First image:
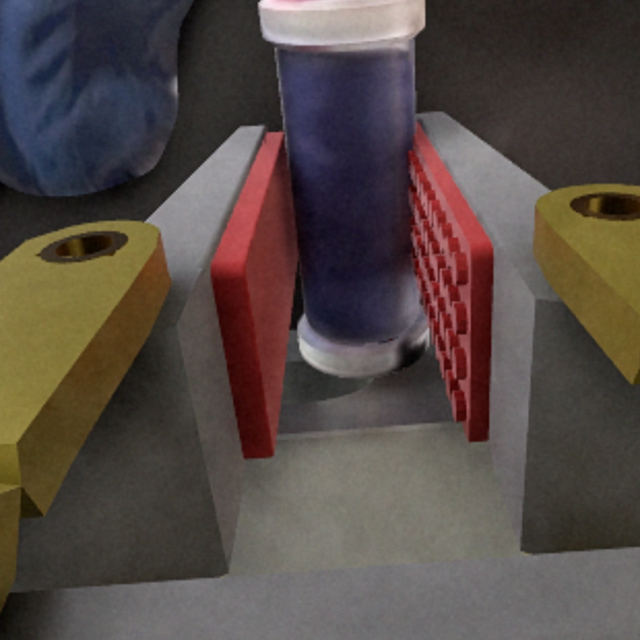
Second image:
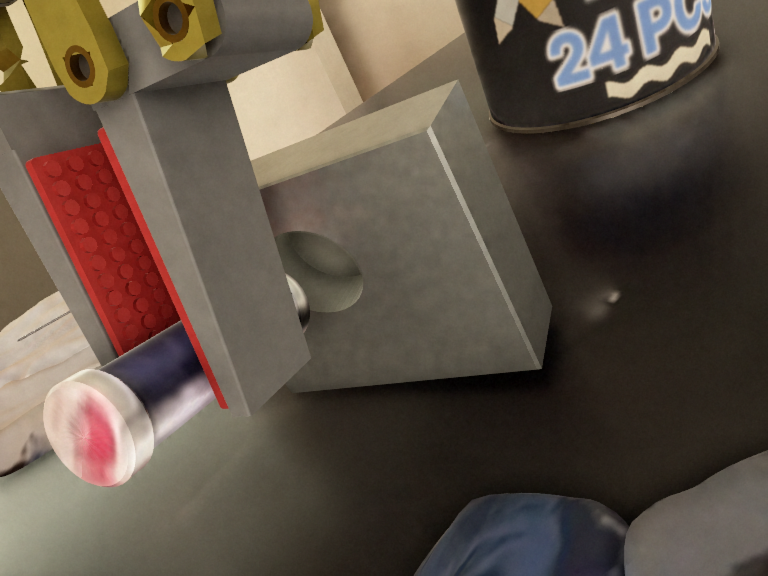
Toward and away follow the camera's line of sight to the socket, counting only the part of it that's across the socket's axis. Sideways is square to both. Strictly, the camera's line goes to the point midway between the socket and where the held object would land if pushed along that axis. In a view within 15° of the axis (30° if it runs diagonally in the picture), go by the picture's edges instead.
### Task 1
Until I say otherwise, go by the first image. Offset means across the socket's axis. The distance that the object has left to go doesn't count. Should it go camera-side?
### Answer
Yes.
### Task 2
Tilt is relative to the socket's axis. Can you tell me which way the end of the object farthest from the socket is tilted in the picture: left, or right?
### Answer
Left
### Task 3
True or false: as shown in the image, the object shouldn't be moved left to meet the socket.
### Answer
False
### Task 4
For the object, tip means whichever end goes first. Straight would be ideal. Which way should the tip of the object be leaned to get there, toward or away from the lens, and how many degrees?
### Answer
Toward the lens, 23°
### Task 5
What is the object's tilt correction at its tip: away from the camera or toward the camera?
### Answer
The tip needs 23° toward the camera.
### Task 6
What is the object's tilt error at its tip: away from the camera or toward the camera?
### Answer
The tip is off by 23° away from the camera.
